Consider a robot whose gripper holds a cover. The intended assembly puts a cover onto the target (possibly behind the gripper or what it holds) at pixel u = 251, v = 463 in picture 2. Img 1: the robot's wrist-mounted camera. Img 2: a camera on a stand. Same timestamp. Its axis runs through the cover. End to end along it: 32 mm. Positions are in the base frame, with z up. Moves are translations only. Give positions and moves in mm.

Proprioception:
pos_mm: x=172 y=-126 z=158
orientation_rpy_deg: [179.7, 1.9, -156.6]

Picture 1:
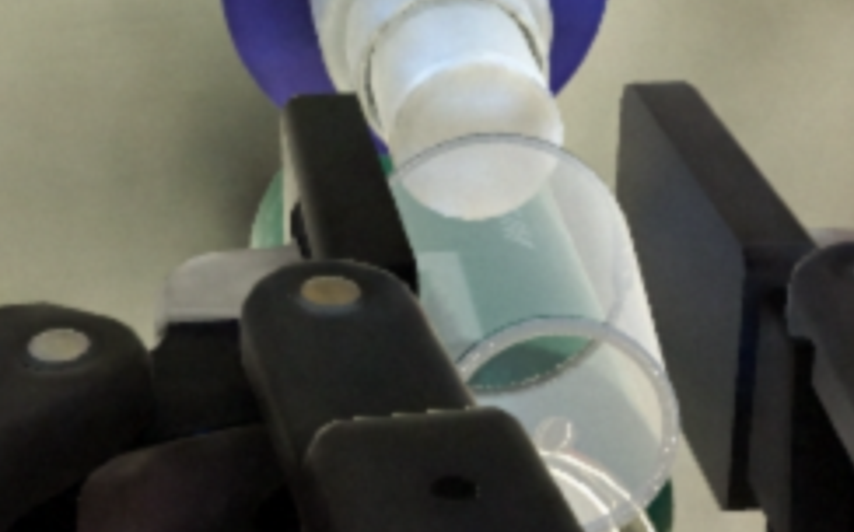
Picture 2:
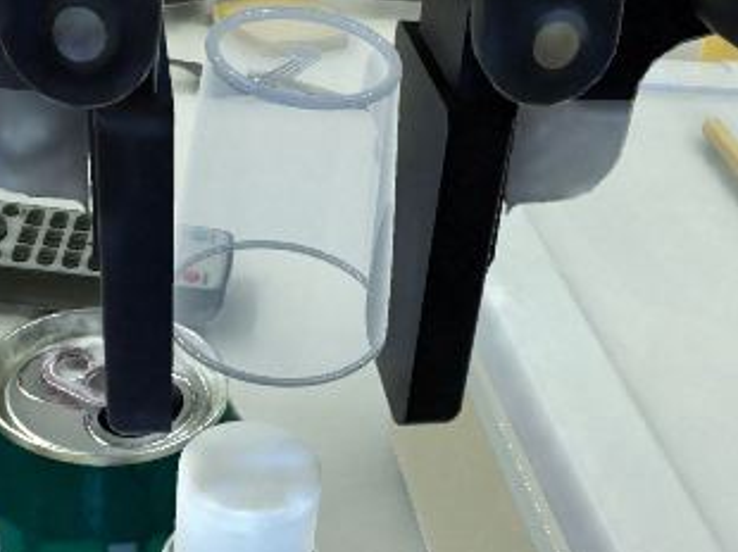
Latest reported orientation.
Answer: [179.7, 1.9, -156.6]

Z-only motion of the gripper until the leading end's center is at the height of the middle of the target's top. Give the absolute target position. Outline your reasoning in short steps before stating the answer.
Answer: Now at x=172 y=-126 z=158
Move by x=0 y=0 z=-20
x: 172 + 0 = 172
y: -126 + 0 = -126
z: 158 - 20 = 138
=> x=172 y=-126 z=138

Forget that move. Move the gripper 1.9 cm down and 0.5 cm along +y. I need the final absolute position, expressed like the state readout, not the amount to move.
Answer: x=172 y=-121 z=139
